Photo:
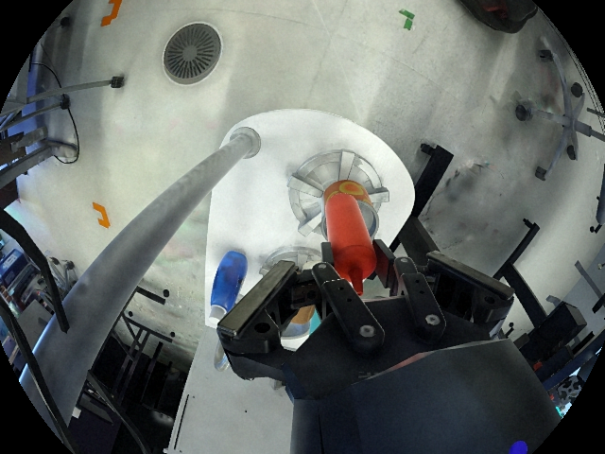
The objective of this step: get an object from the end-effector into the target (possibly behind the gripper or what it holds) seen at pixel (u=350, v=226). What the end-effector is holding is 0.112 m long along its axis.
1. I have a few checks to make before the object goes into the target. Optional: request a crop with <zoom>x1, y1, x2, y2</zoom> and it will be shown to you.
<zoom>260, 130, 450, 320</zoom>
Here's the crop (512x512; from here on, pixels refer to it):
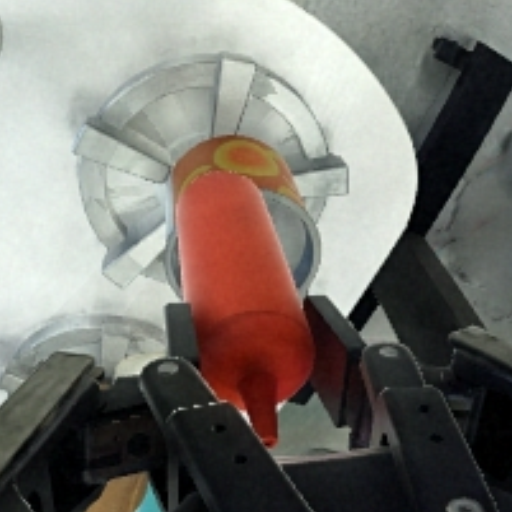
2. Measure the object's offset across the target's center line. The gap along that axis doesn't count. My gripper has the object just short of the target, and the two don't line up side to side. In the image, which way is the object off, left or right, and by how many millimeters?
Left, 5 mm
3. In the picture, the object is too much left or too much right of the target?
Too much left
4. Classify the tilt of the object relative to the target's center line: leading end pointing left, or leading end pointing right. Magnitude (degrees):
0.3° left
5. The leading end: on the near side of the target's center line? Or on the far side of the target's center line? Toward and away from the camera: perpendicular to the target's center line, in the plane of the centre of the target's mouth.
near side
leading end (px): (220, 209)
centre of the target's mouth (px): (243, 259)
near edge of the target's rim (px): (229, 198)
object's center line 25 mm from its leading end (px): (228, 244)
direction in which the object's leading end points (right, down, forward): [0.04, -0.56, 0.83]
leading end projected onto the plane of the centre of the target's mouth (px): (219, 206)
